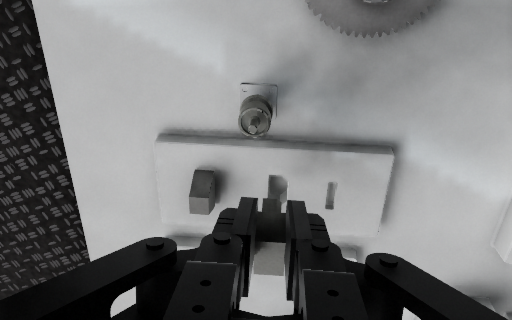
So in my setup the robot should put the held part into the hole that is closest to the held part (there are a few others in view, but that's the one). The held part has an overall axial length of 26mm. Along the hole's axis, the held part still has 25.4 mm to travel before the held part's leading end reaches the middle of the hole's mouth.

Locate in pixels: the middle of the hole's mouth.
(277, 191)
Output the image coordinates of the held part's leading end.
(271, 211)
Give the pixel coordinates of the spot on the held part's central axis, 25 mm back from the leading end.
(269, 257)
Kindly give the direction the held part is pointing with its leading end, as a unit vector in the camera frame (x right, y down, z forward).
[0.07, -0.63, 0.78]
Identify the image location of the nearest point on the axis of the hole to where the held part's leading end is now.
(276, 221)
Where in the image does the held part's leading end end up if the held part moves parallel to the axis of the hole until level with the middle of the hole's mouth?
(273, 182)
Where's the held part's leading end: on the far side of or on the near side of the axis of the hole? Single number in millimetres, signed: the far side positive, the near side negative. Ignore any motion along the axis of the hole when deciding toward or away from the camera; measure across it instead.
-5.3
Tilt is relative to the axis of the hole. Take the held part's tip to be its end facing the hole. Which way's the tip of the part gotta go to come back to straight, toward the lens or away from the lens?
Away
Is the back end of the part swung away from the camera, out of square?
Yes
